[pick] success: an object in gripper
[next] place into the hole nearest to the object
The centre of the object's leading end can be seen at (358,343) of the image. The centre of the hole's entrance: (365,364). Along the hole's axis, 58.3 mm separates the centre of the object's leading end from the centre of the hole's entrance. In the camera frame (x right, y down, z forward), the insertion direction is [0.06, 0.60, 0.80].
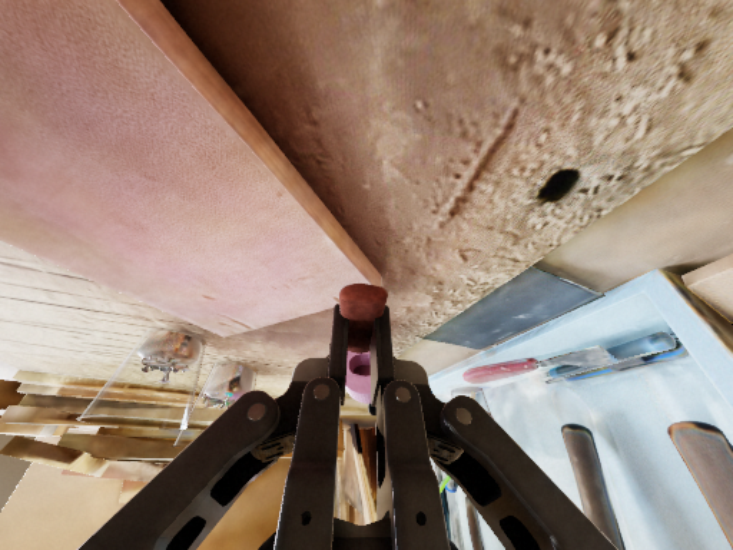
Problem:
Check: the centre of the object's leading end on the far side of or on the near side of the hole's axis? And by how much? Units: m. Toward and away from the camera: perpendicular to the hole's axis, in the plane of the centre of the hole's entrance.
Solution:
0.0081 m to the near side
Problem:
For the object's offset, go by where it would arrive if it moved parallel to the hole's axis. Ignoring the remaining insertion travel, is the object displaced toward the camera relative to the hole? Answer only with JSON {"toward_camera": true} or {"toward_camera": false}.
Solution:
{"toward_camera": true}
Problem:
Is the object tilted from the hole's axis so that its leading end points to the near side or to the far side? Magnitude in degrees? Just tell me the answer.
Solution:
6 degrees to the near side
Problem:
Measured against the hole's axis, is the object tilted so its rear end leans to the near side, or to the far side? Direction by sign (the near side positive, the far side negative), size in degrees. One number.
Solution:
-6
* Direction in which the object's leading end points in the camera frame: [-0.08, 0.70, 0.71]
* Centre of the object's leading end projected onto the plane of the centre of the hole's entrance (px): (365,376)
